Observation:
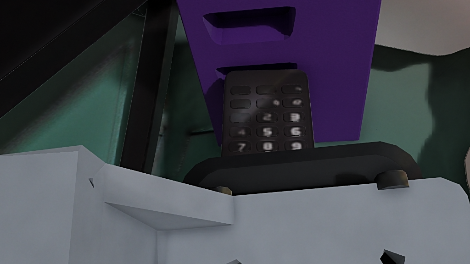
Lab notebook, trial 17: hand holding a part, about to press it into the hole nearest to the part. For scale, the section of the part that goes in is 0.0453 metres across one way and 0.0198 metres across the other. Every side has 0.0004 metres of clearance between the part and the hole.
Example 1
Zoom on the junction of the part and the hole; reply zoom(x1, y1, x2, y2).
zoom(160, 0, 350, 190)
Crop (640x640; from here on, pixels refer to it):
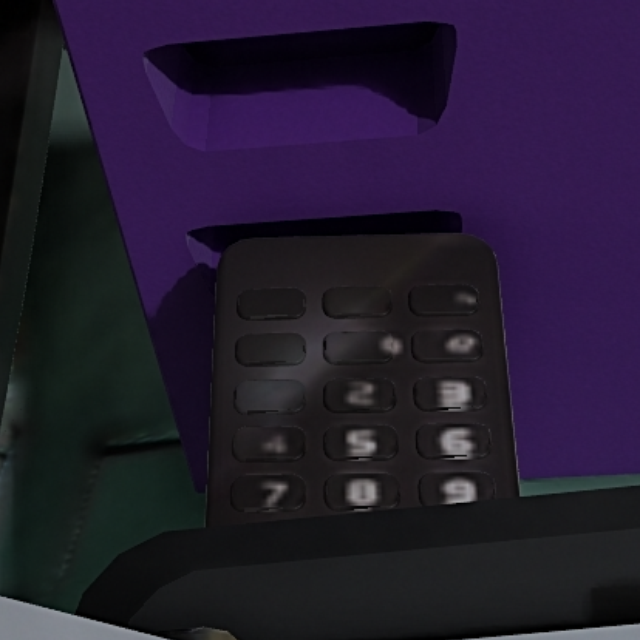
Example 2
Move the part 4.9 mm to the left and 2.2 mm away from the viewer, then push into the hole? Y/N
No. Tilt the part's tail end 4 degrees toward the viewer, pivoting on its leading end. Roll it 5 degrees anticlockwise, as seen from its tail end. Then make that move, and slide it straight in.
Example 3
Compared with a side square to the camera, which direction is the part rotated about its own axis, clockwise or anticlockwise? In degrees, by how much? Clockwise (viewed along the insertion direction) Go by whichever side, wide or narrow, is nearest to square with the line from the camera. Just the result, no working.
1 degree clockwise
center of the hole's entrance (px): (326, 262)
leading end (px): (355, 267)
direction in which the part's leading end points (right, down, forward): [0.02, -0.84, 0.55]
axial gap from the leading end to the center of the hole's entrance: 3.4 mm
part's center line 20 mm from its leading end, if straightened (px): (355, 357)
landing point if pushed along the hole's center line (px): (355, 253)
